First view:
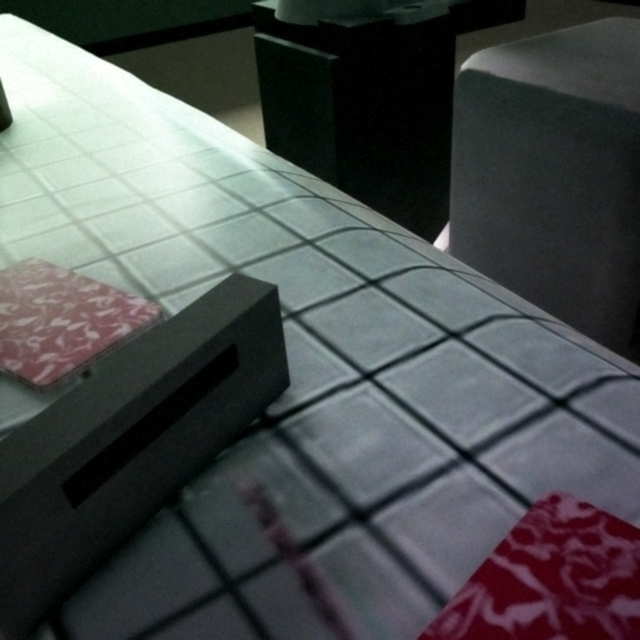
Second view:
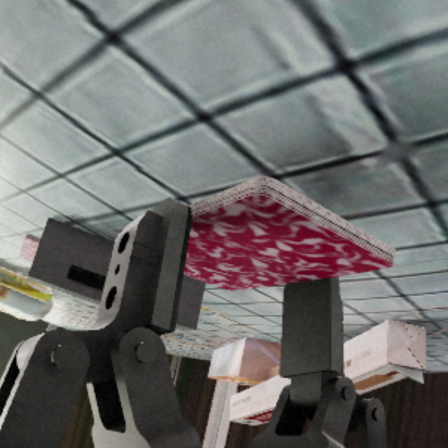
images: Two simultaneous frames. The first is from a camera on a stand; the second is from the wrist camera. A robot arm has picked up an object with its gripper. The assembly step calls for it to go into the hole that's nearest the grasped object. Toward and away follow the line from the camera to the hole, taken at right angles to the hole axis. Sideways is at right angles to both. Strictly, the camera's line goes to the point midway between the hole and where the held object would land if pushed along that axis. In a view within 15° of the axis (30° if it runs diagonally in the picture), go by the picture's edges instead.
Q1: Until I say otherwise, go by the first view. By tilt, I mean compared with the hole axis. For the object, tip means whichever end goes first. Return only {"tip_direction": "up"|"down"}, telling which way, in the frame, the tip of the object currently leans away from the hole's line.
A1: {"tip_direction": "up"}
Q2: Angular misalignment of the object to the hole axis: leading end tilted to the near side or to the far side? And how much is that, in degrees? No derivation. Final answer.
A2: 7 degrees to the far side
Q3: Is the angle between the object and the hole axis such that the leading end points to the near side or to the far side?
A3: Far side
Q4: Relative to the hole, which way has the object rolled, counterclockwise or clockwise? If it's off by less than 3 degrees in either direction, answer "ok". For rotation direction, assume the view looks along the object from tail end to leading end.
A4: ok
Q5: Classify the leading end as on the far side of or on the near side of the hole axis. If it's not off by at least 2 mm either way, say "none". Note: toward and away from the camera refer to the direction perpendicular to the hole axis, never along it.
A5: Near side
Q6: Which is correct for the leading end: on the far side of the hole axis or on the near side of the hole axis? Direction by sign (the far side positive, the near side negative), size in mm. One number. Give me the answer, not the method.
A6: -2.5
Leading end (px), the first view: (475,577)
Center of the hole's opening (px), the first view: (161,418)
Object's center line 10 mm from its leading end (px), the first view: (521,605)
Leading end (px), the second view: (174,265)
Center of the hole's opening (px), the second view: (117,288)
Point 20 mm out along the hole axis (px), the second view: (125,283)
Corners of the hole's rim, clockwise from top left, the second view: (70,264), (166,296), (163,309), (66,278)
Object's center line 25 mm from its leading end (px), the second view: (207,258)
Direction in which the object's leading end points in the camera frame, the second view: [-0.60, 0.30, 0.74]
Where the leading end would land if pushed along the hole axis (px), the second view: (122,290)
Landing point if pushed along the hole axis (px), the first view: (151,425)
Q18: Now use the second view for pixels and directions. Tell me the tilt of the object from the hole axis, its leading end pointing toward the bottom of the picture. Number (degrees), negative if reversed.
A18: -8
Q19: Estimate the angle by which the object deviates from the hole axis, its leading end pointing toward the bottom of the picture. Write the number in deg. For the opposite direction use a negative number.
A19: -8
